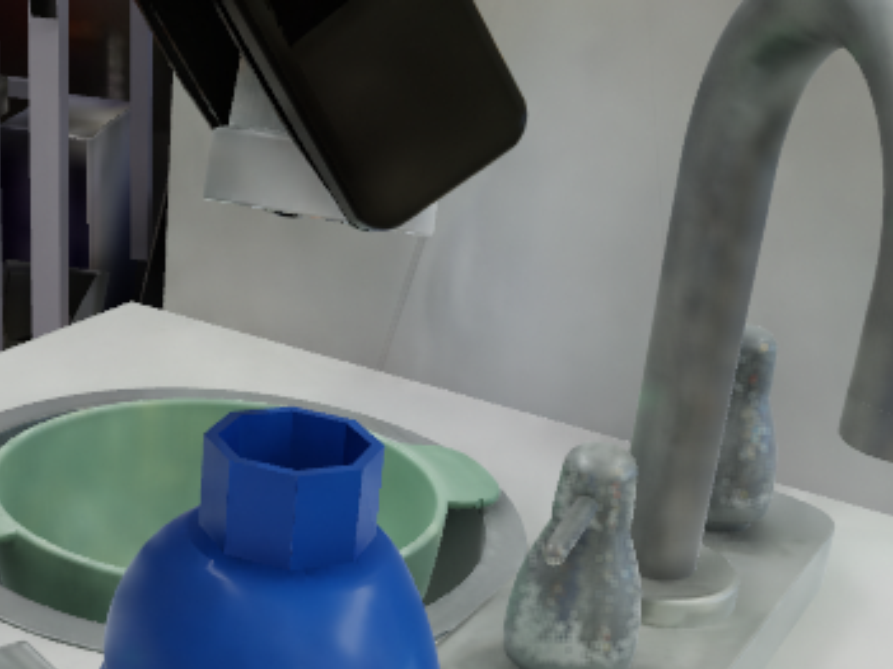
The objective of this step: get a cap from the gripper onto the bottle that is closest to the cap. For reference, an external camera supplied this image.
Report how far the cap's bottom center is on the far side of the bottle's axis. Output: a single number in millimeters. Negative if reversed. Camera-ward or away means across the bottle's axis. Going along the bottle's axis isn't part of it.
7
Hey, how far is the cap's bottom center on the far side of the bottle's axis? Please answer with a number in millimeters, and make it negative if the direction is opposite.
7
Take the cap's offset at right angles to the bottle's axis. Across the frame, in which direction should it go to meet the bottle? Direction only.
left
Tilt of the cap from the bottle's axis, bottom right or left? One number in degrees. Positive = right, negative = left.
-4
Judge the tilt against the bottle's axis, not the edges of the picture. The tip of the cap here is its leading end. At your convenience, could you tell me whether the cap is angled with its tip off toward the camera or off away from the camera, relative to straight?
Toward
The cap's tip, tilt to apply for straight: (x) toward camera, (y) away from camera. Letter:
y
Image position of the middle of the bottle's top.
(294, 439)
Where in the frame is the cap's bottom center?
(317, 220)
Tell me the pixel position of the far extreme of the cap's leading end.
(315, 220)
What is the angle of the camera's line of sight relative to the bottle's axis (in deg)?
68
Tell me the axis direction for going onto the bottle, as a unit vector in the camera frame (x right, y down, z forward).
[-0.09, 0.88, 0.47]
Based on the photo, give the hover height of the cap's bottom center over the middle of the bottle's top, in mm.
23
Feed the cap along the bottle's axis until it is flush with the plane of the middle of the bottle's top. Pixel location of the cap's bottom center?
(302, 417)
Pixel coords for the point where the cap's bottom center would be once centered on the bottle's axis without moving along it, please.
(310, 236)
